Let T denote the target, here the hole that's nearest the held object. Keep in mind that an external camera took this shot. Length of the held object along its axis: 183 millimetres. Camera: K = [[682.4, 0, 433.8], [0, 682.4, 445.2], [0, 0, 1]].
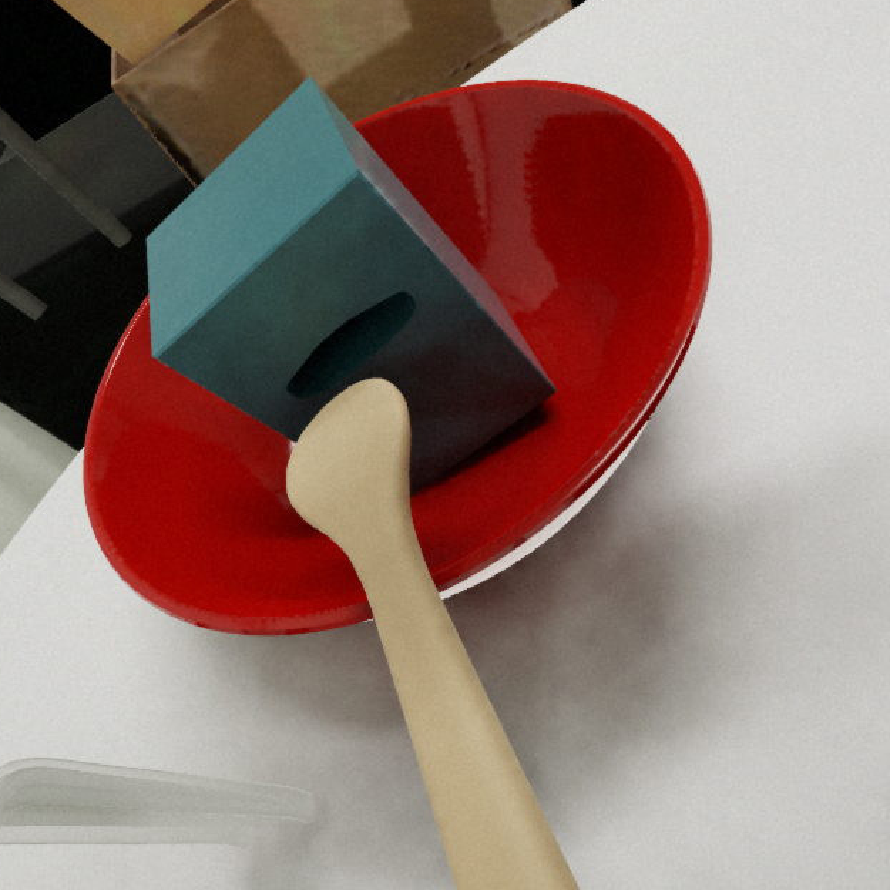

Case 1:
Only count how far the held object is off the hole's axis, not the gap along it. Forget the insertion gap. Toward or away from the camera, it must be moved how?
Toward the camera
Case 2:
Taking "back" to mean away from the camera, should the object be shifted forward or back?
forward
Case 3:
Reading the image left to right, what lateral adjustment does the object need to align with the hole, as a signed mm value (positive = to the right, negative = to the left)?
+8 mm
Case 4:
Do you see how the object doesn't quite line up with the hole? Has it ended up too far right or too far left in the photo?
It's ended up too far left.
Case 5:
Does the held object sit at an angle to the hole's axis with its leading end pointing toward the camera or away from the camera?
away
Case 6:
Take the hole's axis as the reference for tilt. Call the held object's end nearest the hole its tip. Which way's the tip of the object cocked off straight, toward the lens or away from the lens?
Away
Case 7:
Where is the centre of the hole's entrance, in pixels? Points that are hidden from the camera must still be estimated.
[349, 347]
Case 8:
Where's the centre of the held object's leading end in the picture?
[330, 408]
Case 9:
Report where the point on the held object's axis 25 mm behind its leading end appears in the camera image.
[357, 477]
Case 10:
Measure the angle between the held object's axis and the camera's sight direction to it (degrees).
32
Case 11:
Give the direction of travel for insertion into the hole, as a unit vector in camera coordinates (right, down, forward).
[-0.30, -0.70, 0.65]
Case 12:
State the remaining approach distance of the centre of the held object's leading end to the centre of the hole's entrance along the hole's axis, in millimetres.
11 mm
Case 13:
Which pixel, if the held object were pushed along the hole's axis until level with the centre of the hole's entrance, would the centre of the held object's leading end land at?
[320, 374]
